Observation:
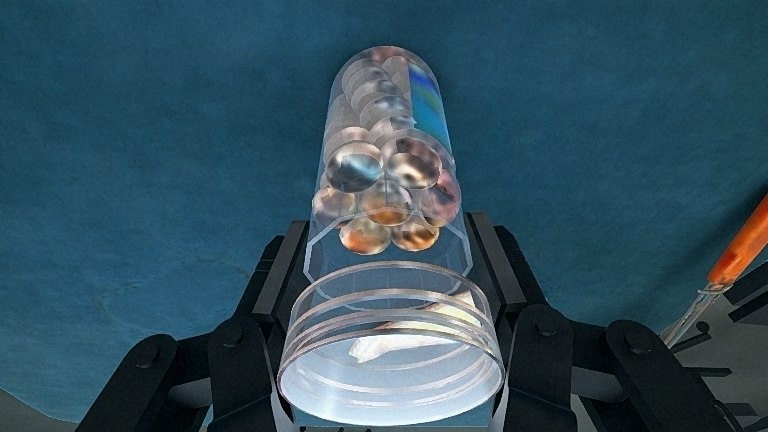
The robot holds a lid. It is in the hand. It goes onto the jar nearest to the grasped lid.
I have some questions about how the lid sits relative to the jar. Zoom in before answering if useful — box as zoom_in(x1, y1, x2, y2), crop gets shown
zoom_in(260, 162, 530, 432)
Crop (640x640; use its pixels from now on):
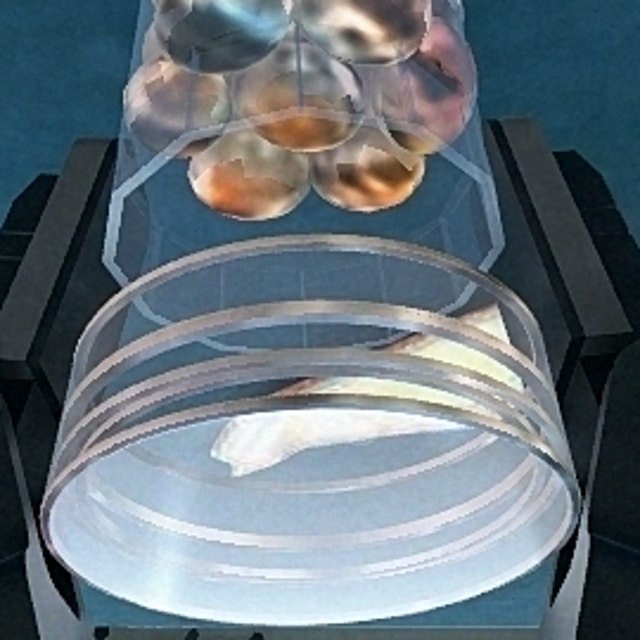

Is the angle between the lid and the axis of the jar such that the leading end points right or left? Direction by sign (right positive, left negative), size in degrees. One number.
0

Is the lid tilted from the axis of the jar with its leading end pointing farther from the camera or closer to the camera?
farther

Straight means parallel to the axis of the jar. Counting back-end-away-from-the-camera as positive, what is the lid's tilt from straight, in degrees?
-2 degrees

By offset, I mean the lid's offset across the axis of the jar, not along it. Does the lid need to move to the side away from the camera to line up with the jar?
No

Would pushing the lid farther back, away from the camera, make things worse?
Yes

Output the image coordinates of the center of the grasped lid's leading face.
(309,382)

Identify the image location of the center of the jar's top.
(303,253)

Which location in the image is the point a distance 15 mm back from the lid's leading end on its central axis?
(315,510)

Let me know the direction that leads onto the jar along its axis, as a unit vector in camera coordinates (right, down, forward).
[-0.03, -0.70, 0.72]

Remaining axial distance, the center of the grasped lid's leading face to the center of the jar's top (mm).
12 mm

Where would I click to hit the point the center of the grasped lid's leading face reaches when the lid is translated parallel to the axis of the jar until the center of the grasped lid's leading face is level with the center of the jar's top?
(305,295)

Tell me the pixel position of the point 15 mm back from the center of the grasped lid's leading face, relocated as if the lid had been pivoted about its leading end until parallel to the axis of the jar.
(316,512)

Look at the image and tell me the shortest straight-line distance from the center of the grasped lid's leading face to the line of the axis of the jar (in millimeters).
9 mm
